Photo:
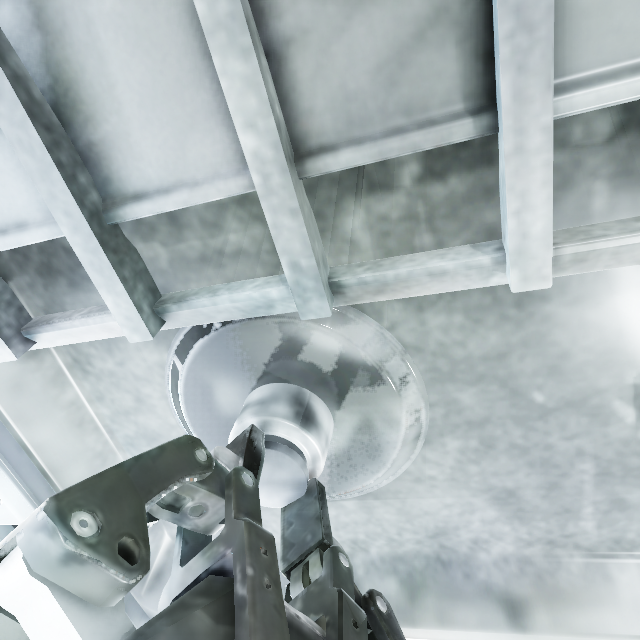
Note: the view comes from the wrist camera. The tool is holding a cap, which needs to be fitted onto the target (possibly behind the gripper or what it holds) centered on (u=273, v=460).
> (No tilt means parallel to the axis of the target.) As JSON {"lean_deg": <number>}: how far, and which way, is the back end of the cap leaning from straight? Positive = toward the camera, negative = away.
{"lean_deg": 4}
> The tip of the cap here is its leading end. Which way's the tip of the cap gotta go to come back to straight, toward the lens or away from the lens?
Toward
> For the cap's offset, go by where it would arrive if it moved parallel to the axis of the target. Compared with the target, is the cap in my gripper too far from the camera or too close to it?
It's too far from the camera.
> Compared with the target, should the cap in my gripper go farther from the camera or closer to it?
It should go closer to the camera.
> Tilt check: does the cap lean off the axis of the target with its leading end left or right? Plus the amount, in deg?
left, 1°
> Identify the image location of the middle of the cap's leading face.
[270, 469]
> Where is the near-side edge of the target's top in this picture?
[282, 435]
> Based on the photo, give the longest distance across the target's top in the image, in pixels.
74 px
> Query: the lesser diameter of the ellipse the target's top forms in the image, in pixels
49 px
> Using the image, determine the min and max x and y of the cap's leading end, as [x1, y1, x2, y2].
[233, 439, 308, 498]
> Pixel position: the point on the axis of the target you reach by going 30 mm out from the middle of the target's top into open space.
[251, 520]
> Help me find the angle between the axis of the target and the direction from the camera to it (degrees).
51°
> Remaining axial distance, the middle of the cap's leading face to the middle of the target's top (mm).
2.2 mm
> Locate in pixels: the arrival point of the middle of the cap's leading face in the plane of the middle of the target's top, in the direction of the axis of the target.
[272, 466]
